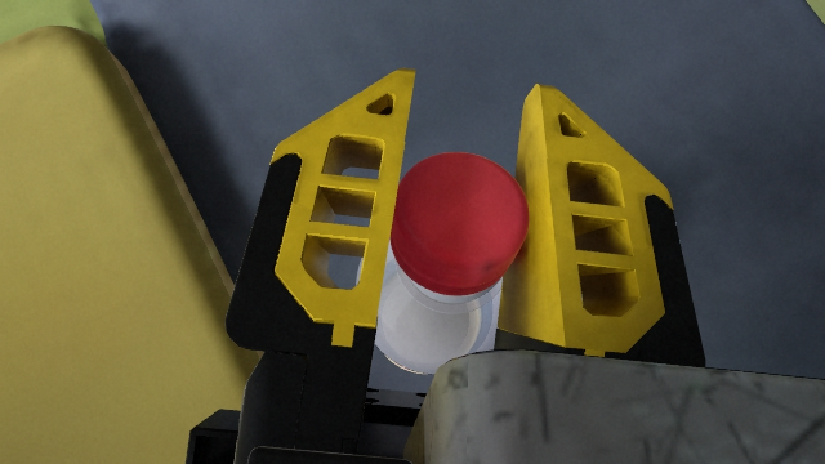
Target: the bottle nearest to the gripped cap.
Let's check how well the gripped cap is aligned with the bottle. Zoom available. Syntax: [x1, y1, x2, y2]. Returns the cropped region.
[350, 150, 540, 340]
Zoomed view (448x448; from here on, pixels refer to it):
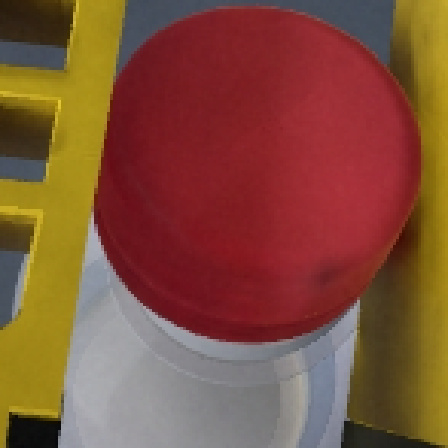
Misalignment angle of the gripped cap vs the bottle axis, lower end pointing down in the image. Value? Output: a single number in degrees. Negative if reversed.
+15
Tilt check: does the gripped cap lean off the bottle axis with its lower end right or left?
left
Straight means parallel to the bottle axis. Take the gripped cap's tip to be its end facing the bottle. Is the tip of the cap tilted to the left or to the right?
The tip is tilted to the left.
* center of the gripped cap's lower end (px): (239, 208)
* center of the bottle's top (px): (251, 224)
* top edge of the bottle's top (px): (249, 101)
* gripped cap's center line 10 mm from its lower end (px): (255, 161)
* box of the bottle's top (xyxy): [122, 102, 379, 351]
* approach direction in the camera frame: [-0.01, 0.23, 0.97]
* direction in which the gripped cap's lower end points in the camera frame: [-0.10, 0.48, 0.87]
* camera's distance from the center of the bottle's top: 14.8 cm
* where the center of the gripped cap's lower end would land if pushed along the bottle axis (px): (235, 220)
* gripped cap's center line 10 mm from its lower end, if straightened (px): (248, 185)
